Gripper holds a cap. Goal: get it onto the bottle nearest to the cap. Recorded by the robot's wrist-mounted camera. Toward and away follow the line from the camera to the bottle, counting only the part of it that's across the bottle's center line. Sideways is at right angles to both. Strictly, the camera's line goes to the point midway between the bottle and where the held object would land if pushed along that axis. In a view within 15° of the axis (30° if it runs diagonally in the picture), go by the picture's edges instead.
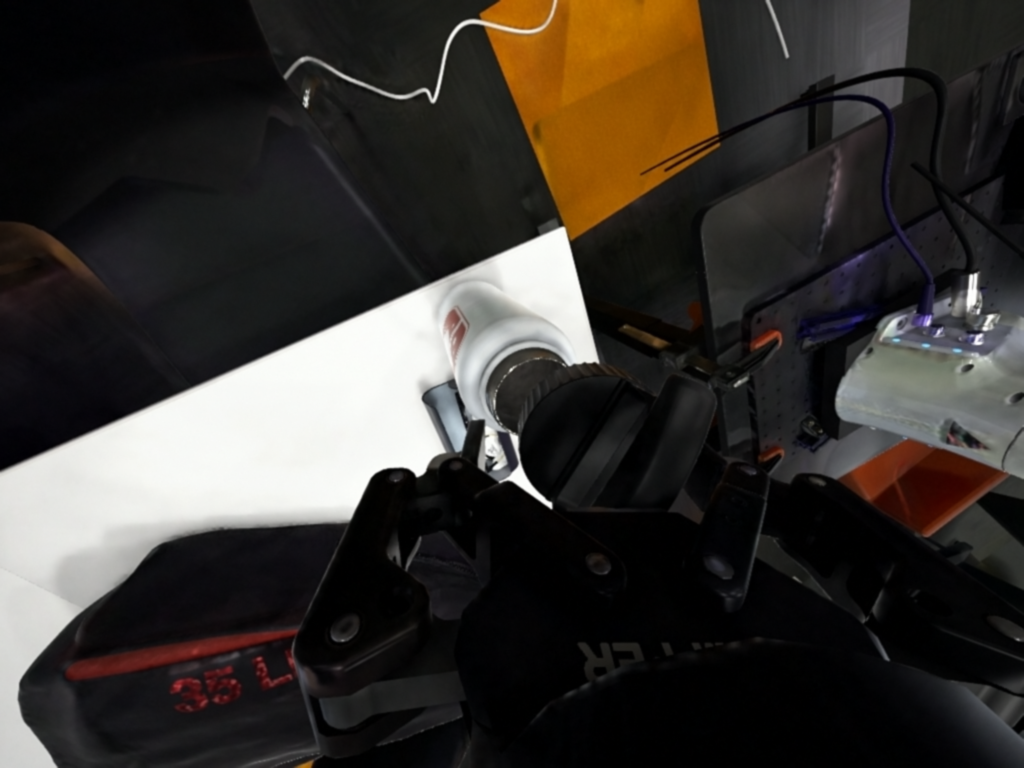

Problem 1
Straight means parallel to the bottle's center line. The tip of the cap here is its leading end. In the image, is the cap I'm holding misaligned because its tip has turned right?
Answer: Yes
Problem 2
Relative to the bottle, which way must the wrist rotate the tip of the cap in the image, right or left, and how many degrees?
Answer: Left, 9 degrees
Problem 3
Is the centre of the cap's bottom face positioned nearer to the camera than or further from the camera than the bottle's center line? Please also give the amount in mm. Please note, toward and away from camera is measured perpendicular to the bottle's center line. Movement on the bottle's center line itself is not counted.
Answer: nearer, 0.5 mm
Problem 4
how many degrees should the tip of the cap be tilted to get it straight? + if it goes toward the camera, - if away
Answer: +14°
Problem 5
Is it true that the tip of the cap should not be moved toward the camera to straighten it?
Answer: No
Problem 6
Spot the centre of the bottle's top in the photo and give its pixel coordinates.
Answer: [536, 399]
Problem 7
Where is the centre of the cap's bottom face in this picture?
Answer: [585, 426]
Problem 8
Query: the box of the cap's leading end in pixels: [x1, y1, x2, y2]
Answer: [518, 361, 652, 482]
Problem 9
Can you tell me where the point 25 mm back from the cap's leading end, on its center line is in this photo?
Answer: [597, 451]
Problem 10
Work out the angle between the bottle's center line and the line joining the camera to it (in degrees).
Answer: 34°
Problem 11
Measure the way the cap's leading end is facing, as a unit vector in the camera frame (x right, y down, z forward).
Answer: [0.00, -0.32, 0.95]
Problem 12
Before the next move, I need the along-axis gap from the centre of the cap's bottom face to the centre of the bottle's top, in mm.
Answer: 47.6 mm
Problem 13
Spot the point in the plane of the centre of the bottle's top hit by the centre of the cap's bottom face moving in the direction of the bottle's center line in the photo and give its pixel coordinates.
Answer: [550, 387]
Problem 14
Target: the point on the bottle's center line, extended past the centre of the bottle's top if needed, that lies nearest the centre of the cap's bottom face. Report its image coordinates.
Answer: [567, 441]
